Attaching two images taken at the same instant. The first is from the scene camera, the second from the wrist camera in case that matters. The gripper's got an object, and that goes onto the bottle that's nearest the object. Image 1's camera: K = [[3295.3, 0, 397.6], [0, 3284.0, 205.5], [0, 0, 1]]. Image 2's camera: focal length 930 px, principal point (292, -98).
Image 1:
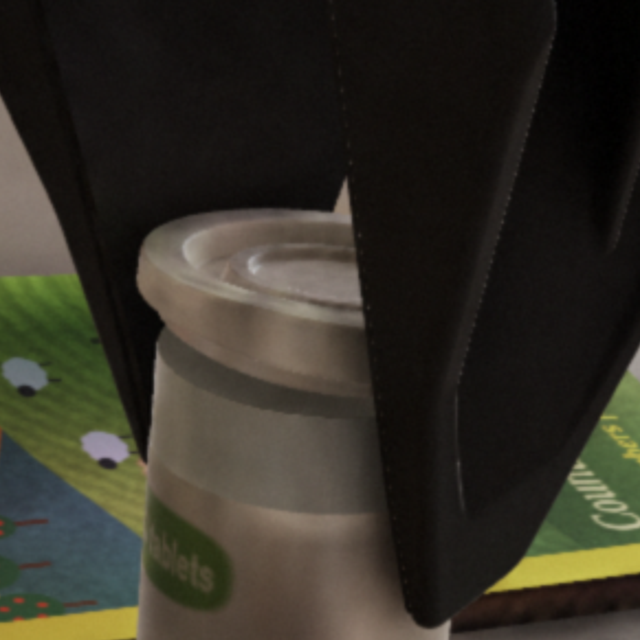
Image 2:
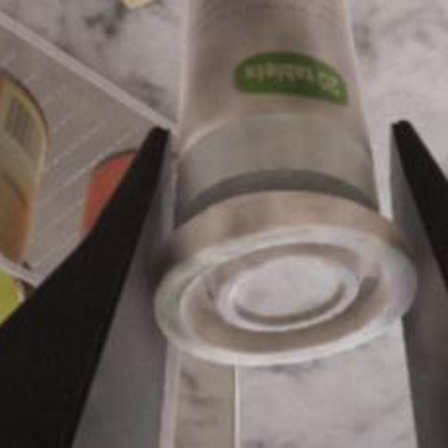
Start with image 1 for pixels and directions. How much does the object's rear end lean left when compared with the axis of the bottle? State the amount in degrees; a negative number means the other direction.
-2.9
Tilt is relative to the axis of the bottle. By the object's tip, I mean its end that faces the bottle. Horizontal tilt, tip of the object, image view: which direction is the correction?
Right
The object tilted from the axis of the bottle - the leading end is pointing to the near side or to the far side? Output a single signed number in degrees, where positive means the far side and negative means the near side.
-0.8
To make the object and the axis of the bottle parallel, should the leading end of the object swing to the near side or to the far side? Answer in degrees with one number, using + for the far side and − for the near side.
0.8
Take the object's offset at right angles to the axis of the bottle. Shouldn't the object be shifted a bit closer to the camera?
Yes
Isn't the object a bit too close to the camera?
No
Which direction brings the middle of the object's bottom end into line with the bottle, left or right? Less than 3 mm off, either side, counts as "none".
none
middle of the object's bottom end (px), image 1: (330, 333)
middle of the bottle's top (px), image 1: (316, 351)
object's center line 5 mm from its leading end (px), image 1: (337, 281)
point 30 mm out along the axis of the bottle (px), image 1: (343, 27)
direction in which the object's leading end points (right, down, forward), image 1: [-0.14, 0.93, 0.33]
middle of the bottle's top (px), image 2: (278, 238)
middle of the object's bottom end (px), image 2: (283, 255)
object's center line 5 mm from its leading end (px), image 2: (284, 290)
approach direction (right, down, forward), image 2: [-0.05, -0.56, 0.83]
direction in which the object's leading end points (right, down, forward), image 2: [-0.03, -0.60, 0.80]
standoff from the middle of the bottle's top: 1.1 mm
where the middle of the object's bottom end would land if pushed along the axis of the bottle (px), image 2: (282, 248)
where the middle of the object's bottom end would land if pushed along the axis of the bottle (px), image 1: (329, 344)
